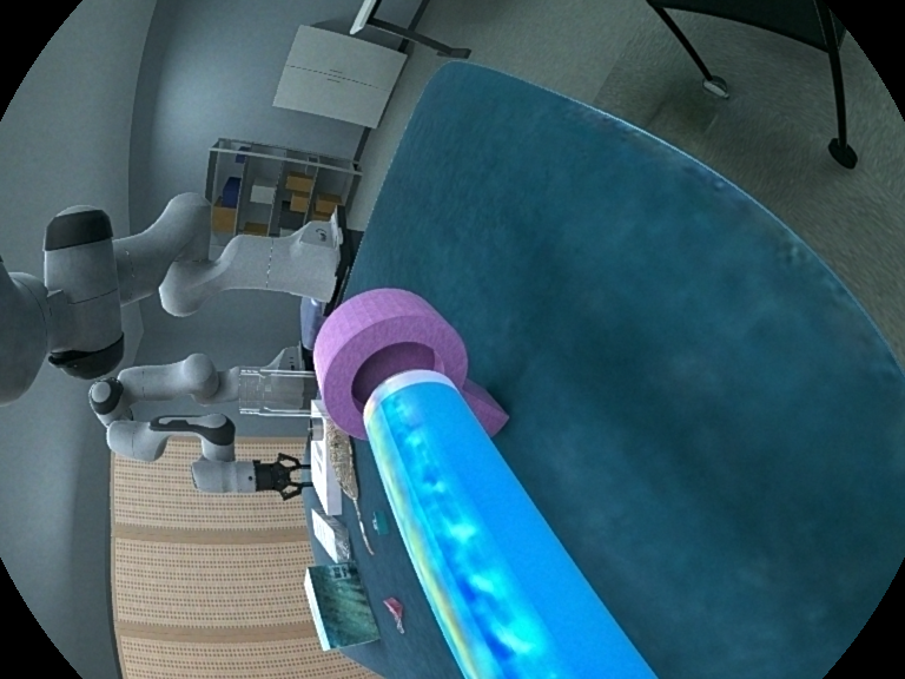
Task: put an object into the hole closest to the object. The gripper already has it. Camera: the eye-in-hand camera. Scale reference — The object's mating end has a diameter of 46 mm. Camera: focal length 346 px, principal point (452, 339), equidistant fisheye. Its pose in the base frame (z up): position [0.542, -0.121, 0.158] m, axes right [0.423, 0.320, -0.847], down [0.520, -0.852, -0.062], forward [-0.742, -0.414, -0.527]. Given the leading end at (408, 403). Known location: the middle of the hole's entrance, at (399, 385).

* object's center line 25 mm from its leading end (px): (426, 440)
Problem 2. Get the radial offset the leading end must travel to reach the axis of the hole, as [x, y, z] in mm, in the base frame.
[0.0, 0.4, -0.4]
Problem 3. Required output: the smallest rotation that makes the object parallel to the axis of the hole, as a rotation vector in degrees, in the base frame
[0, 3, 1]
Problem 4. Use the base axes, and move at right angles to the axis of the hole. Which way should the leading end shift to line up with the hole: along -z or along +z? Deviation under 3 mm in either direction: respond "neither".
neither
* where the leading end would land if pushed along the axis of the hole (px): (398, 385)
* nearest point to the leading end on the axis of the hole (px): (409, 403)
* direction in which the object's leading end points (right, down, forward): [-0.38, -0.49, 0.78]
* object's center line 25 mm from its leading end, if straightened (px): (429, 439)
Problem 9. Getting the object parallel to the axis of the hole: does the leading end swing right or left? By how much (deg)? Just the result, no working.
3° left
